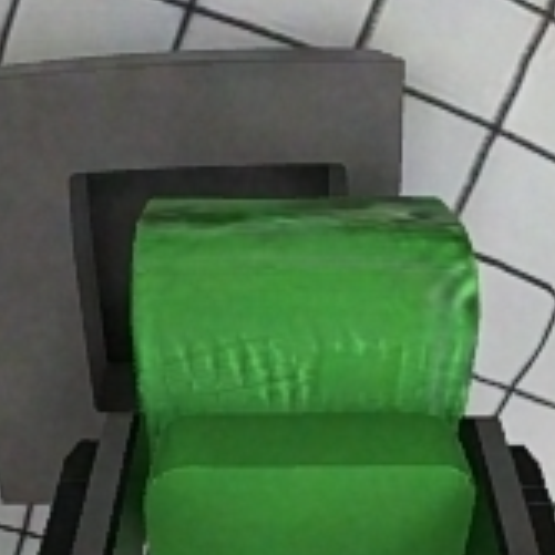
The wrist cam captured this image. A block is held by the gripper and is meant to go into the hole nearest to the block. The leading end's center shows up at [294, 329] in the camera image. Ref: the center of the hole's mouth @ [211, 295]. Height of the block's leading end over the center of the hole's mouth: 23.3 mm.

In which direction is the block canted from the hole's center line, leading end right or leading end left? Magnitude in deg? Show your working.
Leading end at [294, 329]
50 mm back along its center line: [303, 446]
If it were straight, that would be at [324, 450]
The difference has a component of 20.0 px left
At about 5.77 px/mm, that's 20.0 / 5.77 = 3.5 mm
Its back end leans asin(3.5 / 50) = 4° that way, so its leading end points right
Final answer: right, 4 degrees

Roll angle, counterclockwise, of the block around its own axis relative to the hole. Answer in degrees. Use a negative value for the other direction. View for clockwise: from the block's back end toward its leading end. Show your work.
Across its leading end, its midline runs from [155, 330] to [432, 329]
Matched to the hole, that would run from [155, 329] to [432, 330]
So it's rolled about 0°
Final answer: 0

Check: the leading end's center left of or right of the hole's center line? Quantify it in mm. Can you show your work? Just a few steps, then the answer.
Leading end at [294, 329], hole at [211, 295]
Gap along the axis ≈ 23.3 mm
Pushed straight in, it lands at [285, 291]
Its miss has a component of 73.3 px right
Scale that way ≈ 3.91 px/mm
Offset = 73.3 / 3.91 = 18.7 mm
Final answer: right, 18.7 mm
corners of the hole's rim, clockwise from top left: [65, 174], [348, 163], [339, 404], [92, 412]
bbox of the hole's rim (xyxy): [65, 163, 348, 412]
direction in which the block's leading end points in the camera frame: [0.08, -0.49, 0.87]
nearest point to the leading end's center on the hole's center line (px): [212, 333]
